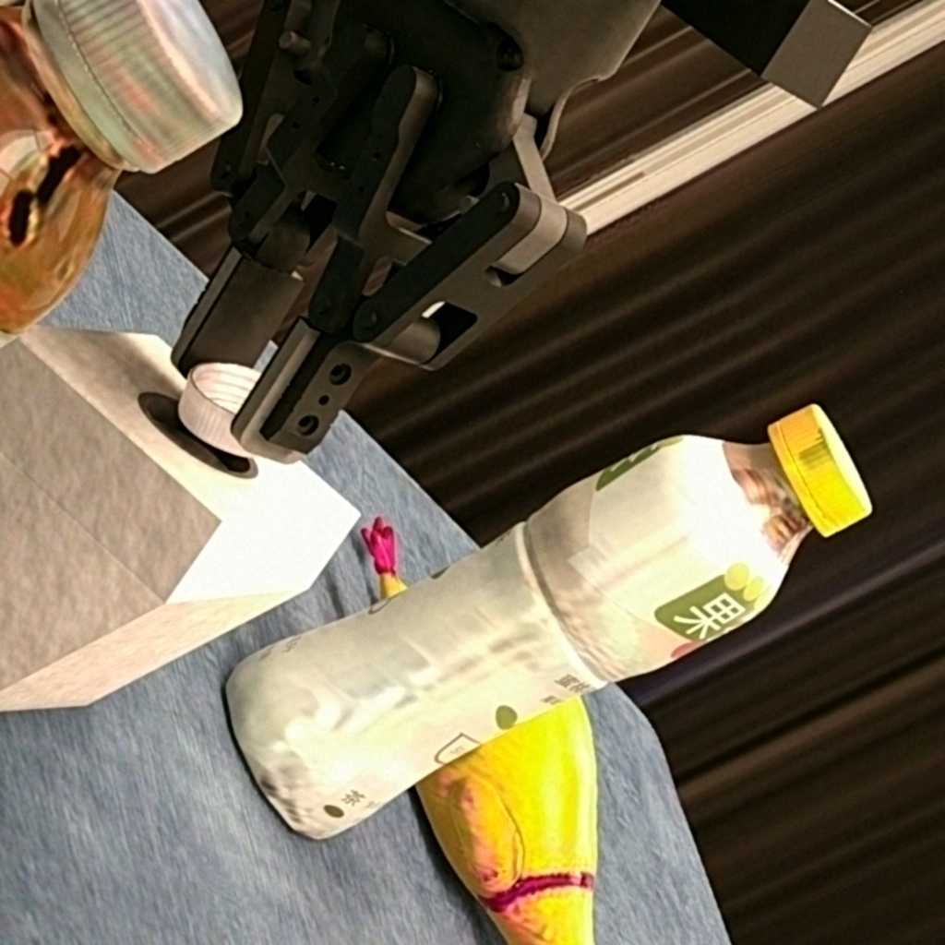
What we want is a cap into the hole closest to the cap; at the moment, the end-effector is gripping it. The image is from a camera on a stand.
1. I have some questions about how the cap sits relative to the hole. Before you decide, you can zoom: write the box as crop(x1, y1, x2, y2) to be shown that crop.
crop(80, 340, 320, 580)
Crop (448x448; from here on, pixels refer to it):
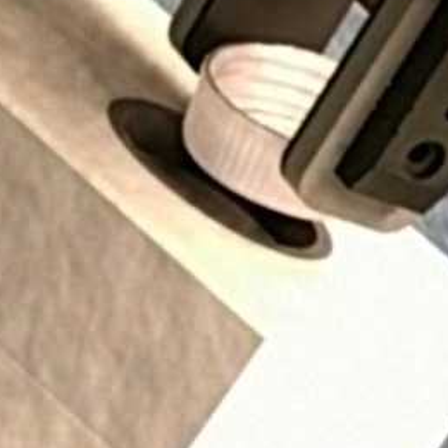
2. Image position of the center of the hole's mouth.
(220, 178)
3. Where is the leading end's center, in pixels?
(287, 167)
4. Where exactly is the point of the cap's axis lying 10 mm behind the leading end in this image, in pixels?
(309, 107)
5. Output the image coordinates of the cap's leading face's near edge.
(263, 209)
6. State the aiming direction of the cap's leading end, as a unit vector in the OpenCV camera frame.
[-0.36, 0.85, 0.39]
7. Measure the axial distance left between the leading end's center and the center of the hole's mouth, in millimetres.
6.6 mm
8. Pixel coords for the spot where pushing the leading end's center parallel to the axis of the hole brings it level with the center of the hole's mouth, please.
(261, 204)
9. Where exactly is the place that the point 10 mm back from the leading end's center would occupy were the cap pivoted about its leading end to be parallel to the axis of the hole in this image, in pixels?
(325, 112)
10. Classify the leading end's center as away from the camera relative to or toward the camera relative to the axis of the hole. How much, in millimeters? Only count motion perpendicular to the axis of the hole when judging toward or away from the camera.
away, 0.6 mm
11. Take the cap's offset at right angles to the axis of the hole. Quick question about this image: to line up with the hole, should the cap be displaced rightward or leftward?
It should be displaced leftward.
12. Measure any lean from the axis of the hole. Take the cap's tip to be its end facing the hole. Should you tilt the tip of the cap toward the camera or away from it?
toward
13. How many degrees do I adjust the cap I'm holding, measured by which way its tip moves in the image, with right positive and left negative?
-13°
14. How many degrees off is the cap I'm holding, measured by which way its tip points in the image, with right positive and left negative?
13°
